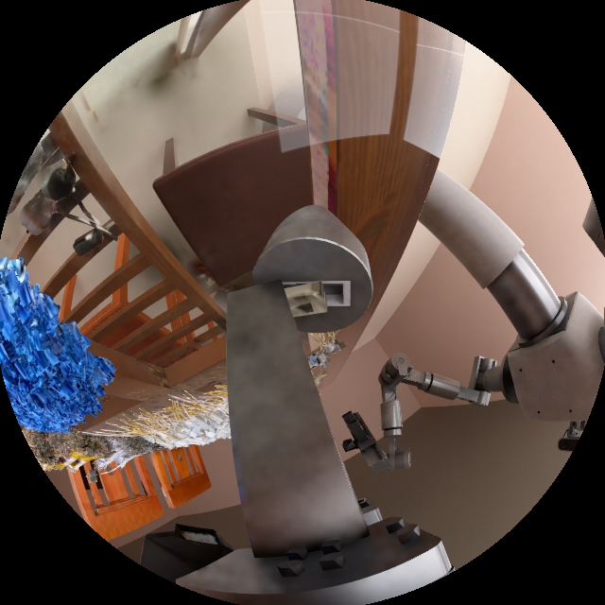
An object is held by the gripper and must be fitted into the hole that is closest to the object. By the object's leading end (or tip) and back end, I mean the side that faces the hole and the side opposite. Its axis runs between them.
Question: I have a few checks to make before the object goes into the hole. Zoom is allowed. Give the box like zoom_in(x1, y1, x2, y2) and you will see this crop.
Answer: zoom_in(200, 190, 380, 370)
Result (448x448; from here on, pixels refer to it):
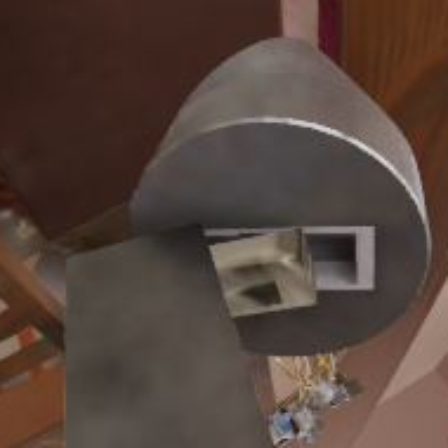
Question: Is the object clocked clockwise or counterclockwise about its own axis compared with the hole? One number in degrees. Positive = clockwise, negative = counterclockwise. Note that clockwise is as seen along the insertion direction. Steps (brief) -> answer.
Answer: Across its leading end, its midline runs from (162, 278) to (309, 251)
Matched to the hole, that would run from (158, 270) to (311, 260)
So it's rolled about 9° counterclockwise
Final answer: -9
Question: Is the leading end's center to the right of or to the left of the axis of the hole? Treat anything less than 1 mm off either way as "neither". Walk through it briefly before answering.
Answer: Leading end at (232, 265), hole at (274, 260)
Gap along the axis ≈ 1.4 mm
Pushed straight in, it lands at (234, 260)
Its miss has a component of 39.5 px left
Scale that way ≈ 5.59 px/mm
Offset = 39.5 / 5.59 = 7.1 mm
Final answer: left
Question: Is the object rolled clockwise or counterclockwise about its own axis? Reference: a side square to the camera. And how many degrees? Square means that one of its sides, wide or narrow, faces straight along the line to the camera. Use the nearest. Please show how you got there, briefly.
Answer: Across its leading end, its midline runs from (162, 278) to (309, 251)
Square to the camera, that would run from (155, 254) to (309, 277)
So it's rolled about 25° counterclockwise
Final answer: counterclockwise, 25°
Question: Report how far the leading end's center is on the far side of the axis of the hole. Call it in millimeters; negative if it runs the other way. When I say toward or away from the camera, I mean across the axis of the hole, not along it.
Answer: +2.2
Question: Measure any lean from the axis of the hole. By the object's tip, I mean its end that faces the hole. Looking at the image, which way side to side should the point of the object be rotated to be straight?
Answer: Right
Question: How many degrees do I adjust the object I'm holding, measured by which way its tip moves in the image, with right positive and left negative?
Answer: 4°
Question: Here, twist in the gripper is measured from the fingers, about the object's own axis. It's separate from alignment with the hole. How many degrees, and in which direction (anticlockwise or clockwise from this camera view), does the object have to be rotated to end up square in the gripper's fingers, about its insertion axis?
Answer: 11°, clockwise
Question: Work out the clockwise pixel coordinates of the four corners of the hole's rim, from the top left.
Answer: (189, 236), (356, 232), (357, 284), (203, 285)
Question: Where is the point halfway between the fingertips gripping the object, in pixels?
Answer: (150, 292)
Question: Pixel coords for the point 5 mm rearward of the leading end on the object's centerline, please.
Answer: (229, 285)
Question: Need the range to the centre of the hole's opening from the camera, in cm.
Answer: 9.4 cm
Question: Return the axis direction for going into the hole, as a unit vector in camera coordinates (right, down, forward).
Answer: [0.15, -0.68, 0.72]
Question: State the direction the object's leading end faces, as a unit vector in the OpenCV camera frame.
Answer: [0.07, -0.69, 0.72]
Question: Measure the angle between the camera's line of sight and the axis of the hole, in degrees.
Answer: 42°
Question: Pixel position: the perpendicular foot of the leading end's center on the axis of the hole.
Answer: (273, 265)
